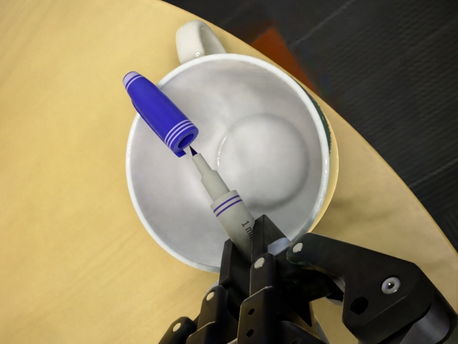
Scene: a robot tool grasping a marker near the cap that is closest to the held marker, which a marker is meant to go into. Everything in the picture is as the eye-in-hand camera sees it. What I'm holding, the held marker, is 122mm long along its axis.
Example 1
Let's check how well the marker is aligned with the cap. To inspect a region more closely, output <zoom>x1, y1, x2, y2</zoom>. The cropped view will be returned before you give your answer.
<zoom>150, 80, 250, 180</zoom>
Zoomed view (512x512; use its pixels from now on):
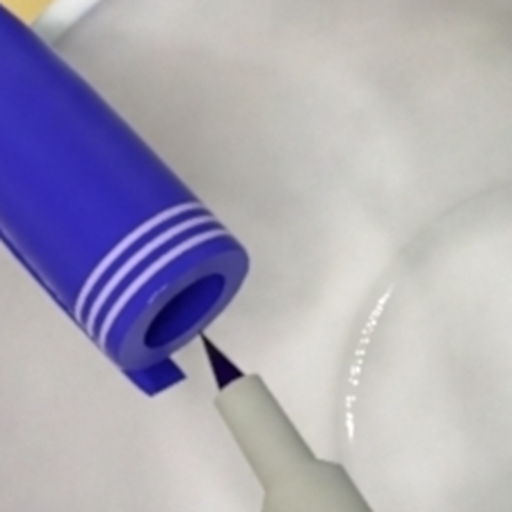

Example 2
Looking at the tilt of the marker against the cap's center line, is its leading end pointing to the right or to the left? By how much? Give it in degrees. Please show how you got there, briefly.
Leading end at [197, 327]
20 mm back along its center line: [297, 484]
If it were straight, that would be at [321, 466]
The difference has a component of 29.5 px to the left
At about 9.77 px/mm, that's 29.5 / 9.77 = 3.0 mm
Its rear end leans asin(3.0 / 20) = 9° that way, so its leading end points to the right
So: 9 deg right

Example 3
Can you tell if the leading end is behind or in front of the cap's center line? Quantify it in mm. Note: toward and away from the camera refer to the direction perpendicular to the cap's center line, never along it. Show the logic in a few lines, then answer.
Leading end at [197, 327], cap at [184, 310]
Gap along the axis ≈ 1.8 mm
Pushed straight in, it lands at [186, 315]
Its miss has a component of 4.8 px away from the viewer
Scale that way ≈ 3.21 px/mm
Offset = 4.8 / 3.21 = 1.5 mm
So: 1.5 mm behind
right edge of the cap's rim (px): [224, 275]
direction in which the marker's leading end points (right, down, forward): [-0.54, -0.81, 0.22]
